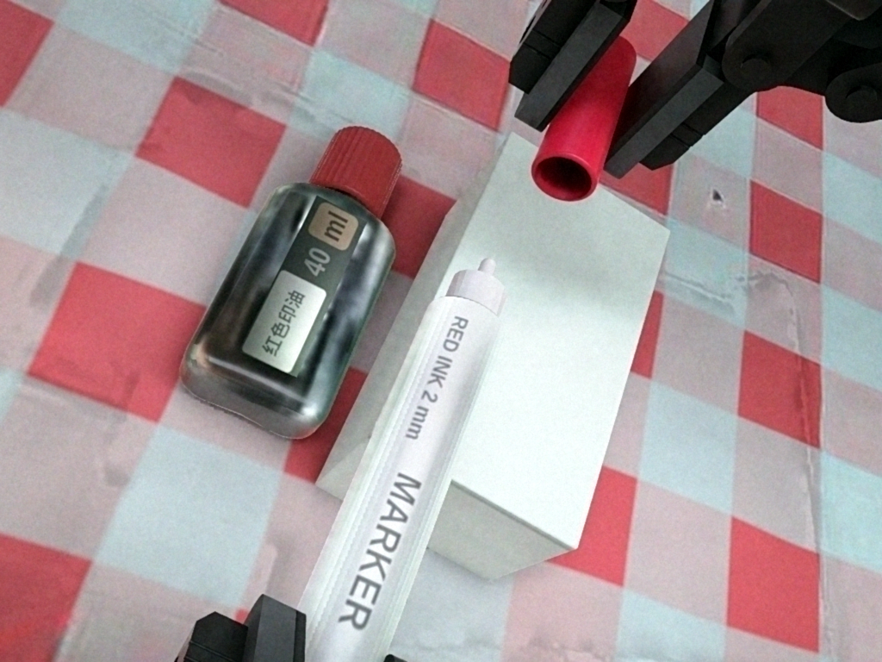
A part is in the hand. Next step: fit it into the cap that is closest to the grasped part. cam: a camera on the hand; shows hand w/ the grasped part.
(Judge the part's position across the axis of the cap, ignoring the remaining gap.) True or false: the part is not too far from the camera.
True

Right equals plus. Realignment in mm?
7 mm

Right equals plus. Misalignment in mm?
-7 mm

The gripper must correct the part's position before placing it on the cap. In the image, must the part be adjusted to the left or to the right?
To the right
